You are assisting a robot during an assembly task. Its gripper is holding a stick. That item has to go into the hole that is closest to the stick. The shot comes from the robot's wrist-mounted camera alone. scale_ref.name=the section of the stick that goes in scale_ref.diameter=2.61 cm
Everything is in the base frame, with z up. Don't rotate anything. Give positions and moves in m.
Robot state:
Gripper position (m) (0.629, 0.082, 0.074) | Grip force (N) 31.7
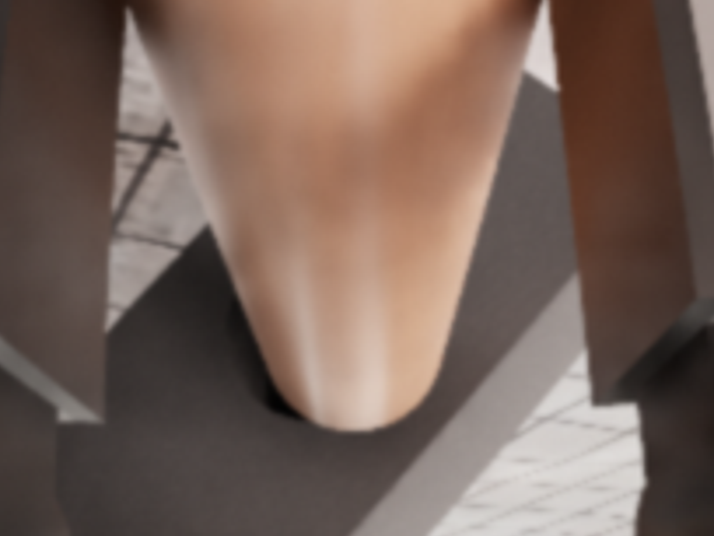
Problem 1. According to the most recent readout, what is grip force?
31.7 N
